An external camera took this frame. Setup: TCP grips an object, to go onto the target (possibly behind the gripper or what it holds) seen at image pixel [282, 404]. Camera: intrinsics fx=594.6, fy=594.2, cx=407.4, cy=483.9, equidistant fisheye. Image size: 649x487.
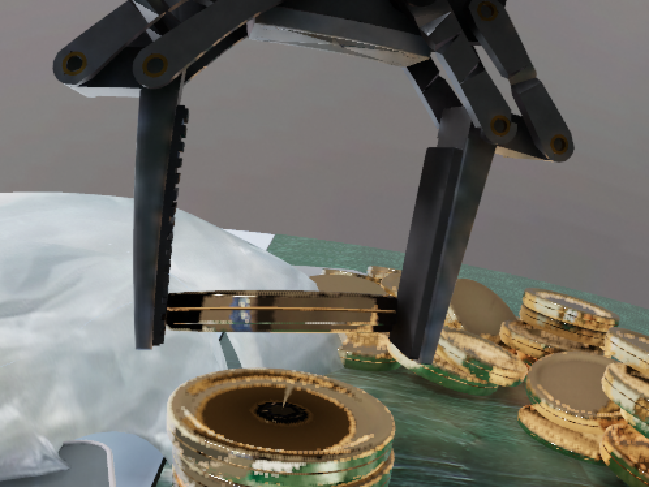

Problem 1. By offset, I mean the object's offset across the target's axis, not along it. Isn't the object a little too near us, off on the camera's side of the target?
No
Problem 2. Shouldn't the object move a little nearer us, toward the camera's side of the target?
Yes
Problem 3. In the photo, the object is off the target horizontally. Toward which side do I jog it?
The right side
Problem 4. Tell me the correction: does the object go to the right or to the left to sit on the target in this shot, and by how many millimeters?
To the right, 4.0 millimeters
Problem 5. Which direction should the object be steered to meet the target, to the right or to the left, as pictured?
It should be steered to the right.
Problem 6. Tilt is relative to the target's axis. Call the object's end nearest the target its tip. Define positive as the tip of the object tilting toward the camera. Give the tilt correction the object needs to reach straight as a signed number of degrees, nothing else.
-13
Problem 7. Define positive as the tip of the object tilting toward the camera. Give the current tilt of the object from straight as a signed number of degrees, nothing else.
13
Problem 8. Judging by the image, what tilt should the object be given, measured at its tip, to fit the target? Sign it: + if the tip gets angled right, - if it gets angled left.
-6°
